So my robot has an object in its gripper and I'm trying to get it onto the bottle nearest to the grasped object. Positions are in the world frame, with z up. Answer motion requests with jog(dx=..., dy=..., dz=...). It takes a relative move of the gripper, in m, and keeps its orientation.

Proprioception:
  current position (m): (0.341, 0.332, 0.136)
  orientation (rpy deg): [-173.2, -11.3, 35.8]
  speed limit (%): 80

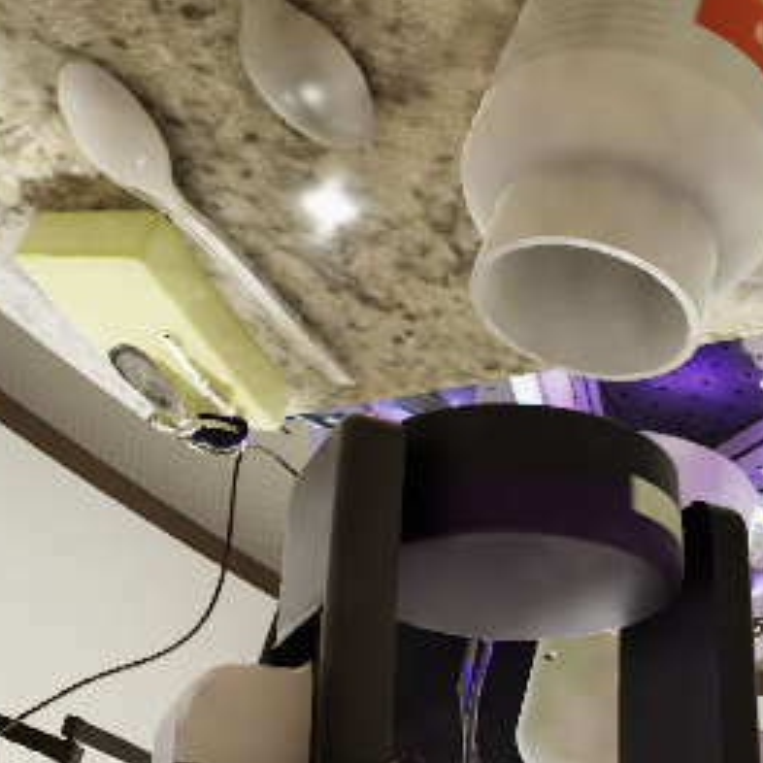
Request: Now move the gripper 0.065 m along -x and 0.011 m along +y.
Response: jog(dx=-0.065, dy=0.011, dz=0.000)
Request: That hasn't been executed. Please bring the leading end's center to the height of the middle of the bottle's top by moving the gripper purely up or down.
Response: jog(dx=0.000, dy=0.000, dz=-0.031)
